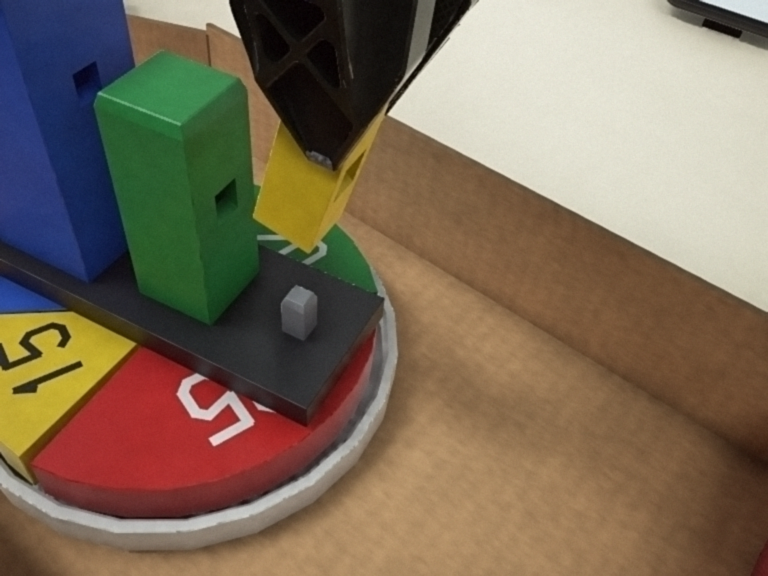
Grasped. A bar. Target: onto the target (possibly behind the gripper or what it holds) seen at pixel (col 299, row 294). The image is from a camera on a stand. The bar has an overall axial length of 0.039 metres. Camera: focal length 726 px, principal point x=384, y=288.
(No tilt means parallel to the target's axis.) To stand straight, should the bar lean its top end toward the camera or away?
away
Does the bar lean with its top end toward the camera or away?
toward
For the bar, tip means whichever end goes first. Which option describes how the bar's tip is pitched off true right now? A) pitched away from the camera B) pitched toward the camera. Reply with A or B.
A
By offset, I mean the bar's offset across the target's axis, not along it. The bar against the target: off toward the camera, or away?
toward the camera
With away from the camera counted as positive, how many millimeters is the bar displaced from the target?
-0.8 mm
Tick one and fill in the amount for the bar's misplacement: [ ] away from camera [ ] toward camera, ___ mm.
Toward camera, 0.8 mm
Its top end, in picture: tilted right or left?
right
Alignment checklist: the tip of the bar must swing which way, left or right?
right
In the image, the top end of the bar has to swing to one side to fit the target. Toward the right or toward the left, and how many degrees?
Toward the left, 13°
